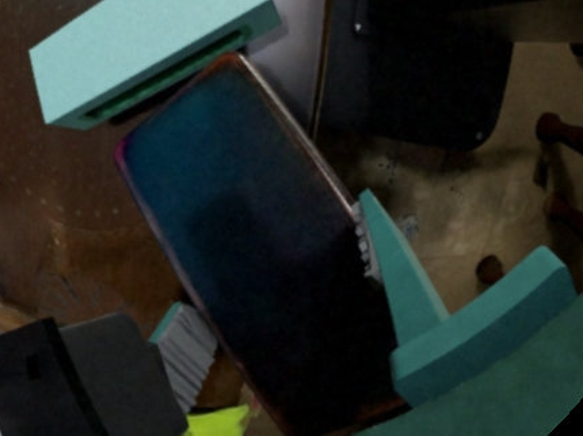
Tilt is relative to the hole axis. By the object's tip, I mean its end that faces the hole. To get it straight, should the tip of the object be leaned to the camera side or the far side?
Lean it 5° to the camera side.
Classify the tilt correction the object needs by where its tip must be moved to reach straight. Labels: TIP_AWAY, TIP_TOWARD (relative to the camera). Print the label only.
TIP_TOWARD
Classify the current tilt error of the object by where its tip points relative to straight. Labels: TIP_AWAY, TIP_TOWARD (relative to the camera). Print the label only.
TIP_AWAY
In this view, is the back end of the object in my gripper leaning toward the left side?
No
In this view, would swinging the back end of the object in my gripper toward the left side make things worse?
No
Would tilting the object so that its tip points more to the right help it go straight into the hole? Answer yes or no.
yes
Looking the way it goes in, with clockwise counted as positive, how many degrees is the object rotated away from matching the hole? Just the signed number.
-7
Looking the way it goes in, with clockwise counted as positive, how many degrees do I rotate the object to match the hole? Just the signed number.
+7
